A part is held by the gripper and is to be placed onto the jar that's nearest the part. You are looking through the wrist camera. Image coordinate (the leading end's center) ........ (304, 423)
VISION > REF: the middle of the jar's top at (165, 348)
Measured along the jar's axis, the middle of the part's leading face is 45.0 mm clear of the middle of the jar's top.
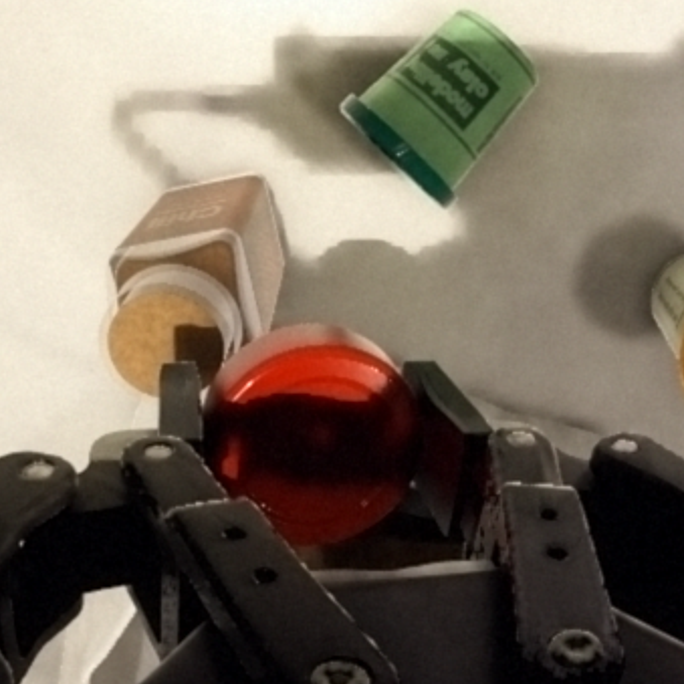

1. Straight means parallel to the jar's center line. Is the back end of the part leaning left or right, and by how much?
Right, 11°
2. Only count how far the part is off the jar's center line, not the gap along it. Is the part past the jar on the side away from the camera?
No
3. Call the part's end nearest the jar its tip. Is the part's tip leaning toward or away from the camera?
It's leaning away from the camera.
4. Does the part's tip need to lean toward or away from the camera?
It needs to lean toward the camera.
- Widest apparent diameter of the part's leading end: 211 px
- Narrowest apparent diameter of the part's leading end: 185 px
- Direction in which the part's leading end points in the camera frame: [0.00, -0.21, 0.98]
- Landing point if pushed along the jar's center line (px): (315, 333)
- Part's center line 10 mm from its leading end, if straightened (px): (301, 449)
